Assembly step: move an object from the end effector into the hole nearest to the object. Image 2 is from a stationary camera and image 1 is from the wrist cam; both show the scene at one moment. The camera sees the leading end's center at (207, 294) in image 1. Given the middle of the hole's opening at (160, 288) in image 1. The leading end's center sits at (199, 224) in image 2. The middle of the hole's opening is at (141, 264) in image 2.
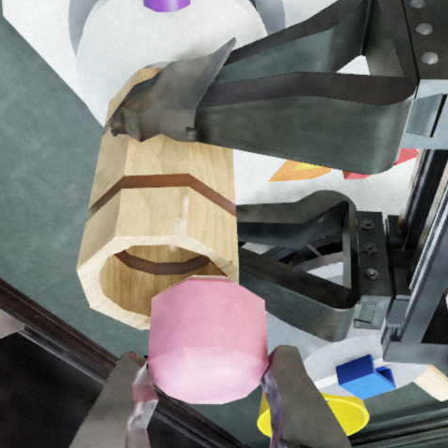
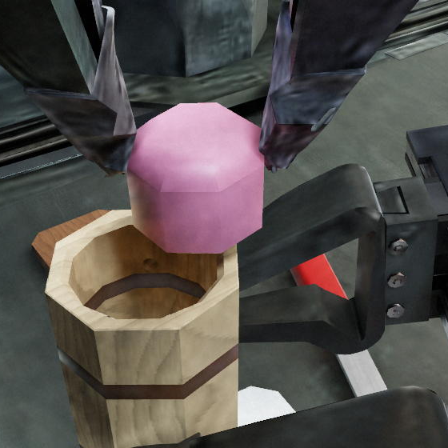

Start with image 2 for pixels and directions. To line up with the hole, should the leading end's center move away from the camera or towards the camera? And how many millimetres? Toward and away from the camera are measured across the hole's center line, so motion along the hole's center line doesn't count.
4.6 mm towards
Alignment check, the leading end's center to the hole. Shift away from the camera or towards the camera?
Towards
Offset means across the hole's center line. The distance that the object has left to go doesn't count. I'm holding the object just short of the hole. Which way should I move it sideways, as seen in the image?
Left.
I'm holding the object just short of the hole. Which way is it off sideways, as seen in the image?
Right.
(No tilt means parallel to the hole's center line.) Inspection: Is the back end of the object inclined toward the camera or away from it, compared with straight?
The back end is inclined 6° toward the camera.
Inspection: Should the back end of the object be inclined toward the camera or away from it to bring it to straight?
The back end should be inclined 6° away from the camera.
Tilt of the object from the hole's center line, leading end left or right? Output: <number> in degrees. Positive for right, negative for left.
1
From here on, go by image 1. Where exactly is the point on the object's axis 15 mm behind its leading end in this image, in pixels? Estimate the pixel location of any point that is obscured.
(207, 349)
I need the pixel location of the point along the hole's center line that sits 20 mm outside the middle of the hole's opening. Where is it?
(155, 354)
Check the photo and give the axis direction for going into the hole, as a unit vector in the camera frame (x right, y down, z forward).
[0.01, -0.75, 0.66]
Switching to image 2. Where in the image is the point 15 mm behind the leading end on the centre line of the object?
(196, 170)
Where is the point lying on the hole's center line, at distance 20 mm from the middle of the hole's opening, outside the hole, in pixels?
(134, 188)
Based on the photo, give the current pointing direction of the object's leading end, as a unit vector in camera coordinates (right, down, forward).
[0.13, 0.66, 0.74]
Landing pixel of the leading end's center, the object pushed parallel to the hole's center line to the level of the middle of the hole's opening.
(200, 247)
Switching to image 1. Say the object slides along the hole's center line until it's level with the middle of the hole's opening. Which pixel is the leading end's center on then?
(207, 274)
